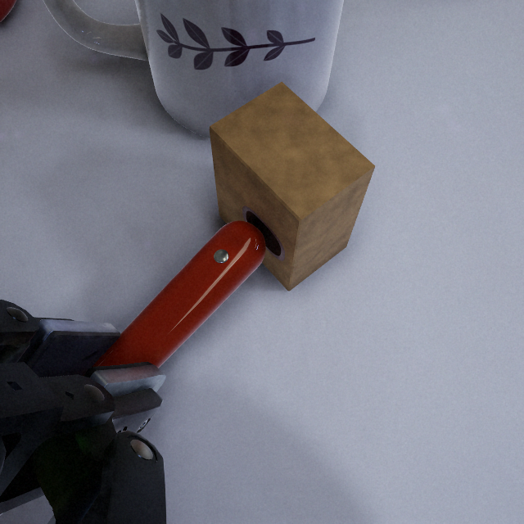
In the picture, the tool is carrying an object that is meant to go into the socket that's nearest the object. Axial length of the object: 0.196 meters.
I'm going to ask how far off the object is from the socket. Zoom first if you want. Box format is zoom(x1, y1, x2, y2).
zoom(60, 150, 290, 380)
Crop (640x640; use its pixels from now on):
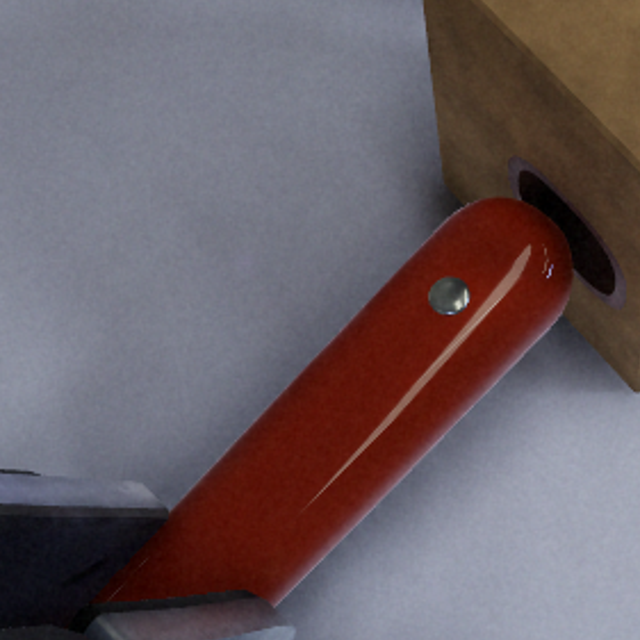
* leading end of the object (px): [548, 221]
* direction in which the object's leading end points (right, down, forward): [0.66, -0.71, 0.26]
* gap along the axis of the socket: 1.7 mm
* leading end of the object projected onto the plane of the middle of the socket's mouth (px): [558, 214]
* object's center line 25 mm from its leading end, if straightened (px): [384, 338]
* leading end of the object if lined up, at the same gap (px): [555, 240]
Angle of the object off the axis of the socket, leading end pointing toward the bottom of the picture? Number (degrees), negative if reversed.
-10
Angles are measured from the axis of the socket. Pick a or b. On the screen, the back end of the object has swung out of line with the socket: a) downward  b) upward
a
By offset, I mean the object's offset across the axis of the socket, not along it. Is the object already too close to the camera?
Yes
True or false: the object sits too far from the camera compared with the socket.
False
